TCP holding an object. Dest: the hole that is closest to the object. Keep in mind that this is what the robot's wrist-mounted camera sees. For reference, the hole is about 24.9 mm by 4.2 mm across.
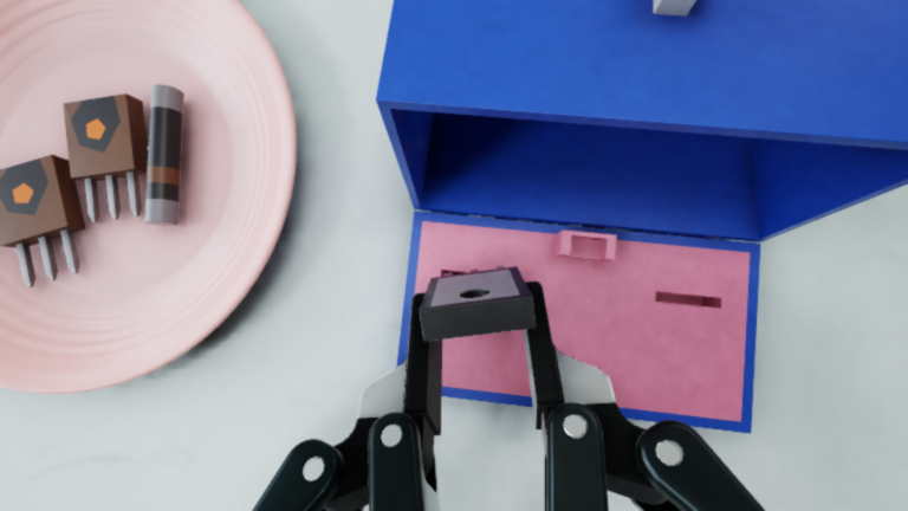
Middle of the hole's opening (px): (471, 277)
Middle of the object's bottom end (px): (474, 270)
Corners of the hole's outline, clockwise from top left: (440, 268), (503, 275), (502, 285), (439, 279)
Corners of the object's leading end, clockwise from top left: (446, 272), (501, 264), (502, 269), (447, 276)
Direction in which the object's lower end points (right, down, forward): [0.03, -0.20, 0.98]
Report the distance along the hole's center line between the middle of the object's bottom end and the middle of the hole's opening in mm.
Hard to tell when looking along the axis: about 0 to 13 mm. A look from the side would settle it.
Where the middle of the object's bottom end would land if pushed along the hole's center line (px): (474, 270)
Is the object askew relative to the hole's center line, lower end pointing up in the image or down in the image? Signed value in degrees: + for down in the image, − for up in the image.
-16
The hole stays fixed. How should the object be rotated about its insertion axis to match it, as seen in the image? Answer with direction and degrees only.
clockwise 14 degrees
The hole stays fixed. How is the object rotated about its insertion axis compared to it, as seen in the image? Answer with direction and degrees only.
counterclockwise 14 degrees
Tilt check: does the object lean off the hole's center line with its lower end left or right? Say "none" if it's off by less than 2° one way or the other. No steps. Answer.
none
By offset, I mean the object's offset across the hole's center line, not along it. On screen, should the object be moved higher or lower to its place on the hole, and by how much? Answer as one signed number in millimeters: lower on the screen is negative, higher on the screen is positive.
-2.5 mm
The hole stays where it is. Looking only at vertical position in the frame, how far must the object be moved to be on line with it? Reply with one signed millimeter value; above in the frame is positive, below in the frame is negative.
-2.5 mm
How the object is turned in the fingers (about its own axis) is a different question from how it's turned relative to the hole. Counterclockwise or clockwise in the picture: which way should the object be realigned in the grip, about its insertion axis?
clockwise
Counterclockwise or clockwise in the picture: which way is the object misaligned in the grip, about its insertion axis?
counterclockwise
